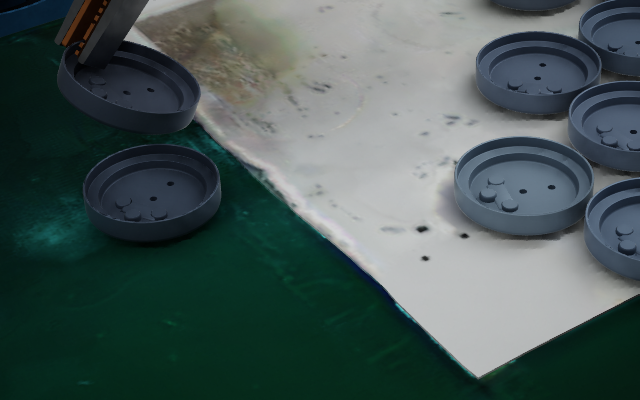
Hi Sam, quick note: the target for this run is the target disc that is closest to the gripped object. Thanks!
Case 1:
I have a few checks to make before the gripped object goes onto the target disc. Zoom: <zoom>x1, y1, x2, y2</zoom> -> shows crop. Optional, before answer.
<zoom>0, 0, 330, 330</zoom>
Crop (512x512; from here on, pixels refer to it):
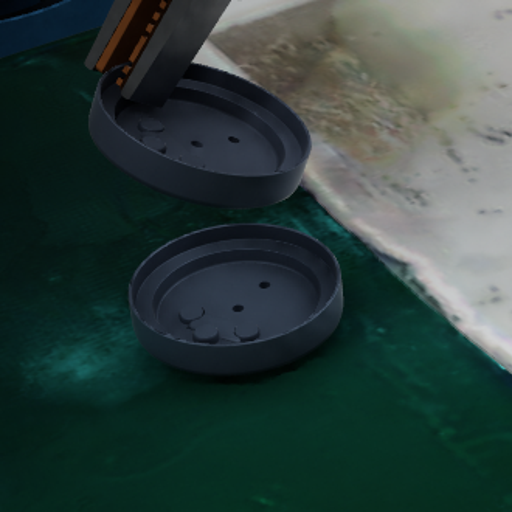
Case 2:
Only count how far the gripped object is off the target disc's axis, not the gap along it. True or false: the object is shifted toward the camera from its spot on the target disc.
False
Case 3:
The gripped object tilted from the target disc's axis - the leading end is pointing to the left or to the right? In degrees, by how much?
22 degrees left
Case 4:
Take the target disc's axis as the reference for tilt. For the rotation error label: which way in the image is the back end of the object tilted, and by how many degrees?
Right, 22°
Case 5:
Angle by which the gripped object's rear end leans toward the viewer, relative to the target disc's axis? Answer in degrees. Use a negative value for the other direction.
-1
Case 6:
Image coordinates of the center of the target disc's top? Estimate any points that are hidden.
[234, 281]
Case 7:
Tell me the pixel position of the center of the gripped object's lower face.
[193, 153]
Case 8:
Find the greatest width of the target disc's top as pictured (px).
214
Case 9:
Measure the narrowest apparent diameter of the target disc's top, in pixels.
122
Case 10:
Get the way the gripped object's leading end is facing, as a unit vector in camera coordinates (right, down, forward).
[-0.32, 0.81, 0.49]
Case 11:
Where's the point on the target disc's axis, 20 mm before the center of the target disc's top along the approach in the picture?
[227, 226]
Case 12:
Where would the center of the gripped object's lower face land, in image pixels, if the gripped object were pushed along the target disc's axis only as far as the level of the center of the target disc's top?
[209, 272]
